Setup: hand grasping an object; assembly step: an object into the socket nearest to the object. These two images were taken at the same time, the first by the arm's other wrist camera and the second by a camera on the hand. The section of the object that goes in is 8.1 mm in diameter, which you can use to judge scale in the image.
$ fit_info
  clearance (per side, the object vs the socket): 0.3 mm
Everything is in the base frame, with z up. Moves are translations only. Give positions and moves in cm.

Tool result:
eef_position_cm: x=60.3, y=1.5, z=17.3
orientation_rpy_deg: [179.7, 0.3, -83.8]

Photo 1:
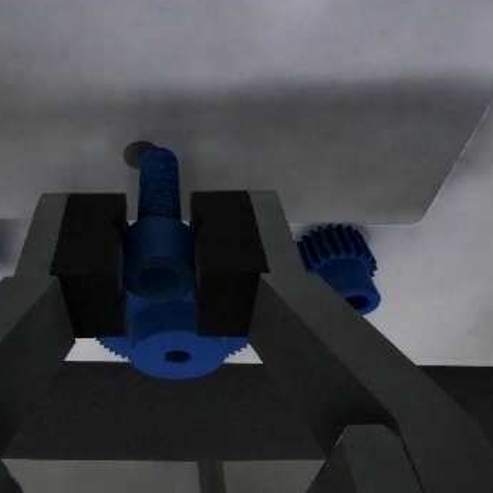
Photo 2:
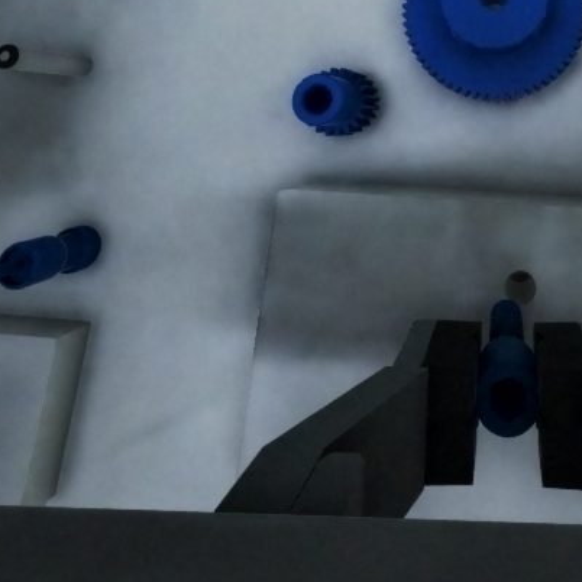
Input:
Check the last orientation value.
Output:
[179.7, 0.3, -83.8]

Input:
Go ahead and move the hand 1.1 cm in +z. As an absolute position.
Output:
x=60.3, y=1.5, z=18.4

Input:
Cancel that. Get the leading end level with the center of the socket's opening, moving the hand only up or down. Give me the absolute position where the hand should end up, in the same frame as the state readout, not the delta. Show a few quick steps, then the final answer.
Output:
Now at x=60.3, y=1.5, z=17.3
Move by x=0.0, y=0.0, z=-0.6
x: 60.3 + 0.0 = 60.3
y: 1.5 + 0.0 = 1.5
z: 17.3 - 0.6 = 16.7
Answer: x=60.3, y=1.5, z=16.7
